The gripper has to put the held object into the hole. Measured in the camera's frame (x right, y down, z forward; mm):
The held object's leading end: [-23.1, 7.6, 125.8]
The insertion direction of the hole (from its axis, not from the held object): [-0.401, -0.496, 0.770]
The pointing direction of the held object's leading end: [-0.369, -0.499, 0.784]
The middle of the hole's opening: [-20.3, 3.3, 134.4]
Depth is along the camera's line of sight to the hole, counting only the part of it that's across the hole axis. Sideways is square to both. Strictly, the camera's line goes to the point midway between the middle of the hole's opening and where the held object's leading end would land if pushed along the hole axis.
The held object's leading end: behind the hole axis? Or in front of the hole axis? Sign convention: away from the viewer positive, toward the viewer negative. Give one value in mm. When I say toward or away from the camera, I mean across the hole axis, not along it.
-3

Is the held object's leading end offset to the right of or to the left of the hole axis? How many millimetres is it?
6 mm left

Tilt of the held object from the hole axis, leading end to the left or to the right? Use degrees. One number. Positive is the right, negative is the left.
+2

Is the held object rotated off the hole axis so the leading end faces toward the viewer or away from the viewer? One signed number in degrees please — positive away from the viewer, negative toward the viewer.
+1
